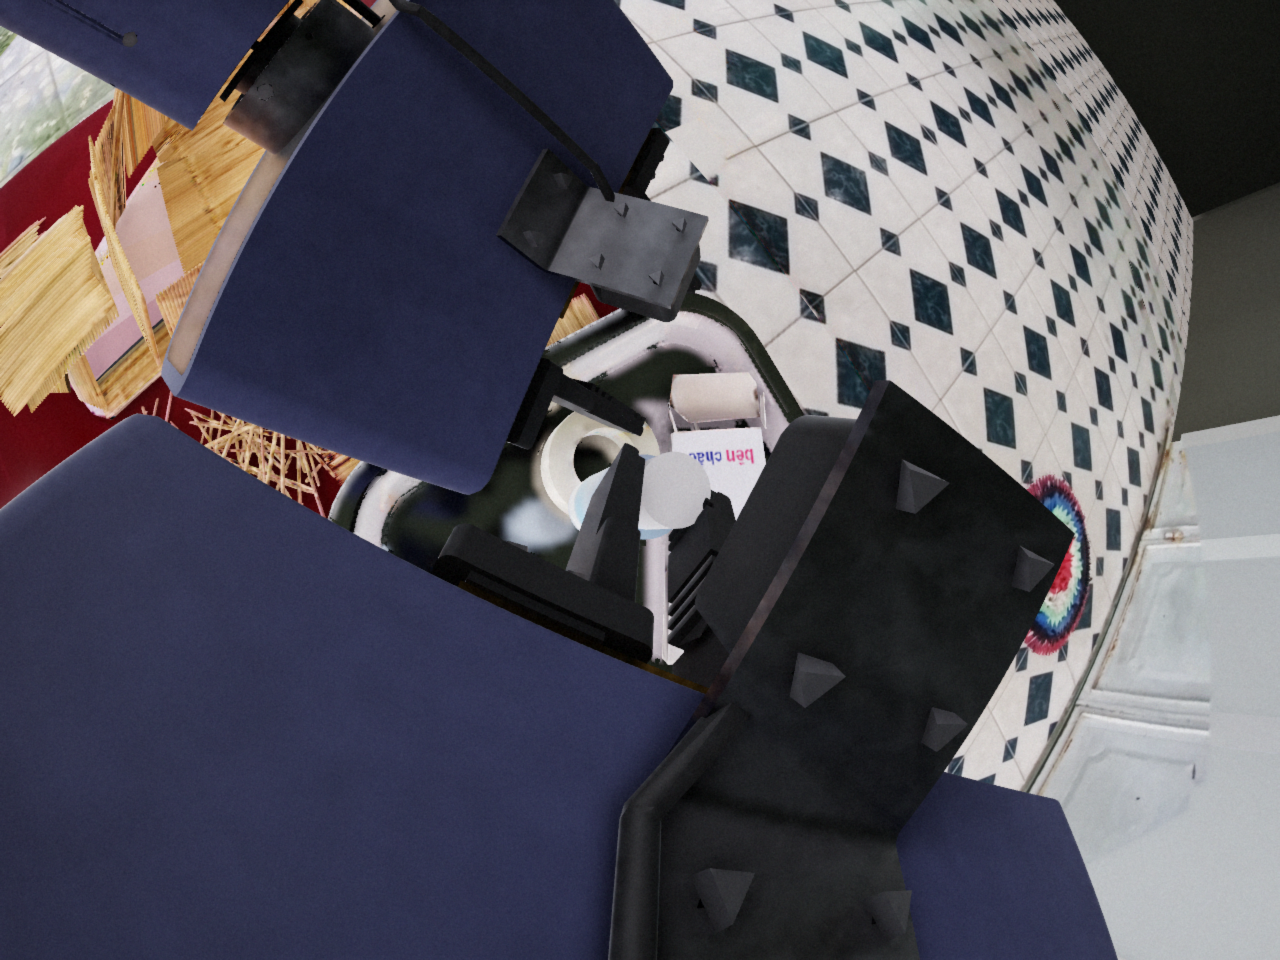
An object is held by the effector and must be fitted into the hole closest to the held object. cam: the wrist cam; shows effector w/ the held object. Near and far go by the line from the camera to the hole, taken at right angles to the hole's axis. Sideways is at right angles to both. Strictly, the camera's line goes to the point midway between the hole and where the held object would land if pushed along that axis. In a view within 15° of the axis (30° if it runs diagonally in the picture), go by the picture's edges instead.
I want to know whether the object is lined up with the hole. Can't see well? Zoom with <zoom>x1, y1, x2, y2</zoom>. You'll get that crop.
<zoom>430, 360, 730, 660</zoom>
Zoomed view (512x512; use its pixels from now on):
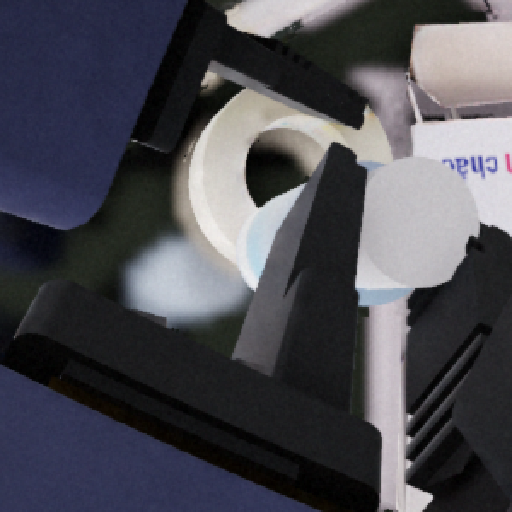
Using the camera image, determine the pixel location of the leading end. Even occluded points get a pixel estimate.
[284, 251]
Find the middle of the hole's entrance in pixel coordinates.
[300, 170]
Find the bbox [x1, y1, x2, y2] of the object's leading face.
[235, 201, 331, 302]
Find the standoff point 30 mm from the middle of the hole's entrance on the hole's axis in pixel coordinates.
[340, 150]
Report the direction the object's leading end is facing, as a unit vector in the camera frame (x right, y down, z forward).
[-0.27, 0.09, 0.96]
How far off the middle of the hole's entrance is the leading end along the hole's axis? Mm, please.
20.9 mm
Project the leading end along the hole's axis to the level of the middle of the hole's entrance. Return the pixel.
[260, 257]
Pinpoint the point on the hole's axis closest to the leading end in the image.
[327, 157]
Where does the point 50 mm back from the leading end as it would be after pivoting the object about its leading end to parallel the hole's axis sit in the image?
[366, 232]
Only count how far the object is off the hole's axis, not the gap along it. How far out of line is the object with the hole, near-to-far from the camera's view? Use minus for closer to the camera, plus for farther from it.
-16.7 mm
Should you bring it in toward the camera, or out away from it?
Out away from it
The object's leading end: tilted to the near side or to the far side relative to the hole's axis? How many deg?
far side, 4°
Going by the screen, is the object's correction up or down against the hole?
The correction is up on the screen.
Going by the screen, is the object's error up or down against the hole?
The error is down on the screen.
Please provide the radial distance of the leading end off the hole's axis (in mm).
22.8 mm
